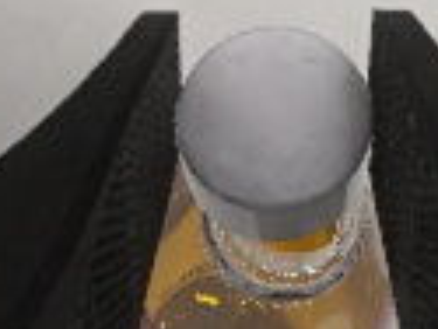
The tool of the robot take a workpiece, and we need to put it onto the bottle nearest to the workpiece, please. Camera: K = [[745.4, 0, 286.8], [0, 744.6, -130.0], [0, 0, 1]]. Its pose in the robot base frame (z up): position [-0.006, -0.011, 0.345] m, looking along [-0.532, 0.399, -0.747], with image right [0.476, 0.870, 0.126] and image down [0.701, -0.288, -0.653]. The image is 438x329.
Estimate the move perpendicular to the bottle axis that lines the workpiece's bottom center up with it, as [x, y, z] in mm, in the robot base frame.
[4.5, 1.9, 0.0]

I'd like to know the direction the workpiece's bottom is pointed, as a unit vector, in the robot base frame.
[0.15, 0.08, -0.99]

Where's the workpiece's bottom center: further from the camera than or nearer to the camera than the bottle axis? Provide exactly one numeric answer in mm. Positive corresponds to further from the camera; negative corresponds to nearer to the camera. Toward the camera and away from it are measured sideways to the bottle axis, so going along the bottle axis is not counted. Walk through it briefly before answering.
Bottom at [276, 145], bottle at [295, 178]
Gap along the axis ≈ 5.7 mm
Pushed straight on, it lands at [272, 158]
Its miss has a component of 9.7 px further from the camera
Scale that way ≈ 5.99 px/mm
Offset = 9.7 / 5.99 = 1.6 mm
Answer: 1.6

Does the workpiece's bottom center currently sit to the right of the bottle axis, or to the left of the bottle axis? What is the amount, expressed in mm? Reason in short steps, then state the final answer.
Bottom at [276, 145], bottle at [295, 178]
Gap along the axis ≈ 5.7 mm
Pushed straight on, it lands at [272, 158]
Its miss has a component of 28.0 px to the left
Scale that way ≈ 6.04 px/mm
Offset = 28.0 / 6.04 = 4.6 mm
Answer: left, 4.6 mm

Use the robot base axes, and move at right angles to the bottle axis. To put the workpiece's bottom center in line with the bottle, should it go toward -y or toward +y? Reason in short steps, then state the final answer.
Move to the right ≈ 4.6 mm, along [0.74, 0.67, 0.00]
Move further from the camera ≈ -1.6 mm, along [-0.67, 0.74, 0.00]
y: 4.6 × 0.67 + -1.6 × 0.74 = 1.9 mm
Answer: +y

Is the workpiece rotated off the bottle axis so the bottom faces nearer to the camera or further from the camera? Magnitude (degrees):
nearer, 3°

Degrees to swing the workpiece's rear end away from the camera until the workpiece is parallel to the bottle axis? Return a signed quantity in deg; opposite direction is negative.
-3
